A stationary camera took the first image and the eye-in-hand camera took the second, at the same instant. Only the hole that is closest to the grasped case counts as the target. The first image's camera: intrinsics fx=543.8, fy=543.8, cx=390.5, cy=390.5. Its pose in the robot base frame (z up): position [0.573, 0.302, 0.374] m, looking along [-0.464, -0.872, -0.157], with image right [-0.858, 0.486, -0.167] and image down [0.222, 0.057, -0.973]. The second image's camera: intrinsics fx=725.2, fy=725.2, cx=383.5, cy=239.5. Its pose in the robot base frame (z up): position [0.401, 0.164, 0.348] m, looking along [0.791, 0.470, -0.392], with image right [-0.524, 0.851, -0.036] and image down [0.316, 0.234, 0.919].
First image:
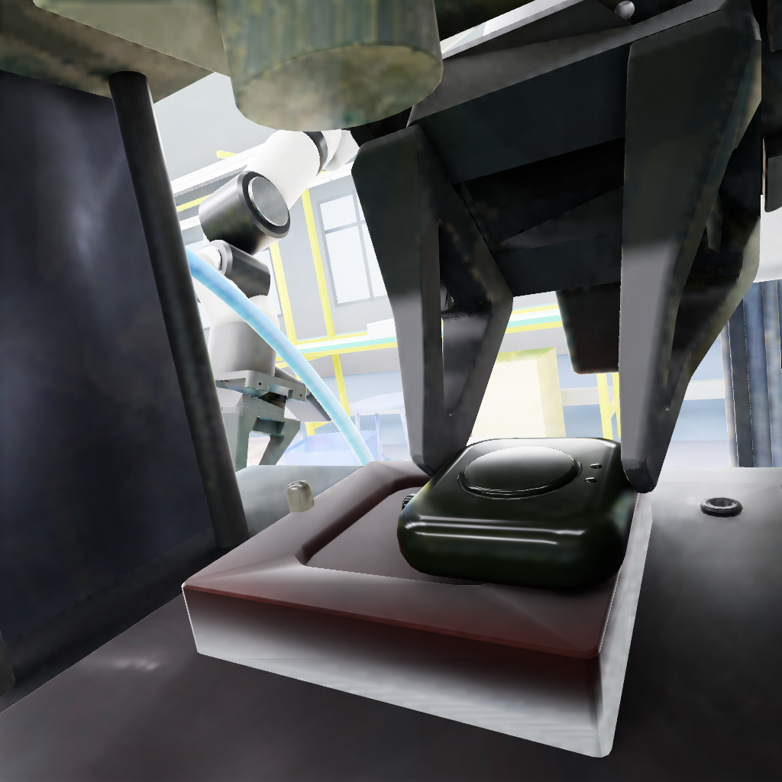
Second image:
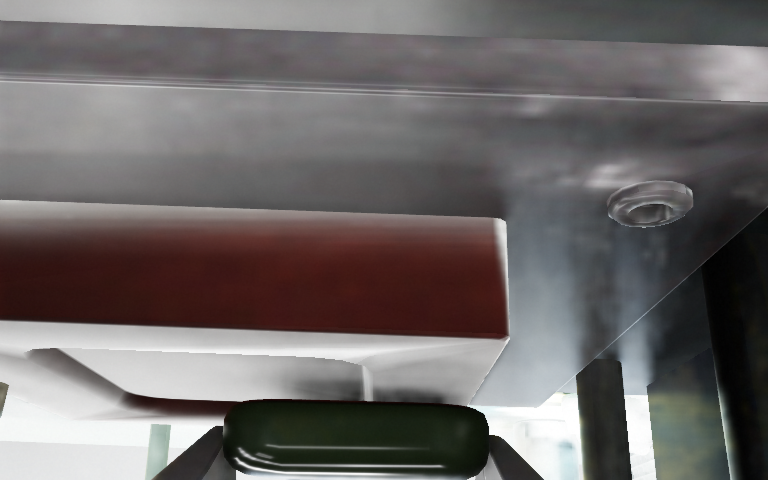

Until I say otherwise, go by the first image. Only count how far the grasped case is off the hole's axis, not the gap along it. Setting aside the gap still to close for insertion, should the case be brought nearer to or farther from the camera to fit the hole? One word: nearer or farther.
farther
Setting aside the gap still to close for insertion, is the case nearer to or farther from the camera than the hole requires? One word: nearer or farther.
nearer
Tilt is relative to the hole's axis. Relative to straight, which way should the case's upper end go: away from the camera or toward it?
Its upper end should go away from the camera.
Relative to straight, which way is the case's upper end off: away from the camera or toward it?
Its upper end is off toward the camera.
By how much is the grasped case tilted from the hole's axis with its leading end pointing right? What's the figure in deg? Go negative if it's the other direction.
+1
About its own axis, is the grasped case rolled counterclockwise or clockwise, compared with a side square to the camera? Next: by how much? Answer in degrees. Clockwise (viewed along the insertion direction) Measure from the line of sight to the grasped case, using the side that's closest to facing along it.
Clockwise, 19 deg
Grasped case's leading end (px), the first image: (525, 520)
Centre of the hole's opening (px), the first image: (435, 515)
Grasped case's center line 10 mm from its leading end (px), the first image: (518, 473)
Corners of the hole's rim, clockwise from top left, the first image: (276, 562), (397, 473), (569, 476), (503, 590)
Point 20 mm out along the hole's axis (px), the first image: (421, 429)
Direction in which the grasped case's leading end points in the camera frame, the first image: [0.19, 0.96, 0.22]
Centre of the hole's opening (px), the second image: (224, 392)
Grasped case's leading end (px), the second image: (359, 415)
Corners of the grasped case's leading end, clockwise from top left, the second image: (215, 395), (495, 403), (461, 428), (264, 423)
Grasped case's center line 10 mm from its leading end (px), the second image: (357, 478)
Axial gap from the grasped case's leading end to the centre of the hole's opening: 2.1 mm
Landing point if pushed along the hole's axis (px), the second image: (360, 402)
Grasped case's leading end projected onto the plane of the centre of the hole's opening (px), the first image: (526, 530)
